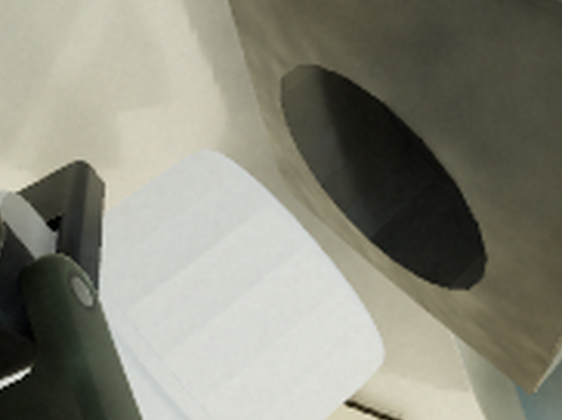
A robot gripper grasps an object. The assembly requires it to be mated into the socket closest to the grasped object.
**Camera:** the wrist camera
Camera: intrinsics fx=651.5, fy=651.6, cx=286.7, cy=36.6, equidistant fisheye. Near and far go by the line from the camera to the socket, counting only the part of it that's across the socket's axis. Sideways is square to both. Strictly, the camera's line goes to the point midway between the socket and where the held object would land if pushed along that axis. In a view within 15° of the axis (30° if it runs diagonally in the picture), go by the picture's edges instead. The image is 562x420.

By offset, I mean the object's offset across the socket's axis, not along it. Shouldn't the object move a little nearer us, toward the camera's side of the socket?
Yes
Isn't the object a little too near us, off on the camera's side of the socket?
No
